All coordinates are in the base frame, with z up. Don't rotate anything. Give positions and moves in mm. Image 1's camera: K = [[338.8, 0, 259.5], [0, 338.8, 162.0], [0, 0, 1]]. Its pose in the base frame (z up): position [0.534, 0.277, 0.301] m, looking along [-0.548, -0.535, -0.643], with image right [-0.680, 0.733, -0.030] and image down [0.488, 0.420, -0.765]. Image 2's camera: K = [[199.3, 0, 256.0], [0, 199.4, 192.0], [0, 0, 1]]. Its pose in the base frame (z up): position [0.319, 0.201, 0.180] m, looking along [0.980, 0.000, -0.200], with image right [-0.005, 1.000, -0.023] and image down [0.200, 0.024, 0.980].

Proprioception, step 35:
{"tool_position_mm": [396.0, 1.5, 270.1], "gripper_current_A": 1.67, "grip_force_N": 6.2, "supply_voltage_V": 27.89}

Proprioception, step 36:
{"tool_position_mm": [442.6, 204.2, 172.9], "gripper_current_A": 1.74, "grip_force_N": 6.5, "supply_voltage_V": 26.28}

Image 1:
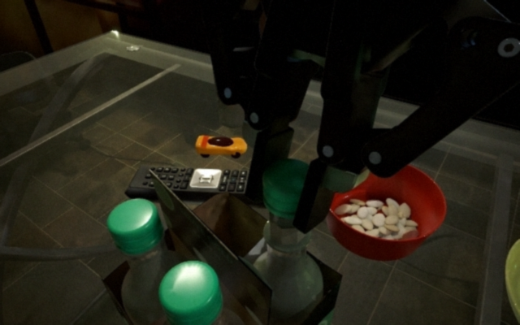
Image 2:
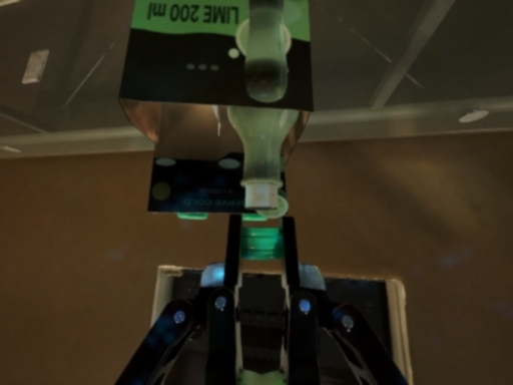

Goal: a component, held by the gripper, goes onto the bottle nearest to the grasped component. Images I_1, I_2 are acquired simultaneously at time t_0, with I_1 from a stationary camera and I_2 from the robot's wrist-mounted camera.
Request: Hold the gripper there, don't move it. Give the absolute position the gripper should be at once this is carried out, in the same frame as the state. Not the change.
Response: [442.6, 204.2, 172.9]
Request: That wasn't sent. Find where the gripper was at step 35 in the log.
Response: [396.0, 1.5, 270.1]
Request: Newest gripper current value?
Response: 1.74 A
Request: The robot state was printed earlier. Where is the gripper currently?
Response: [442.6, 204.2, 172.9]
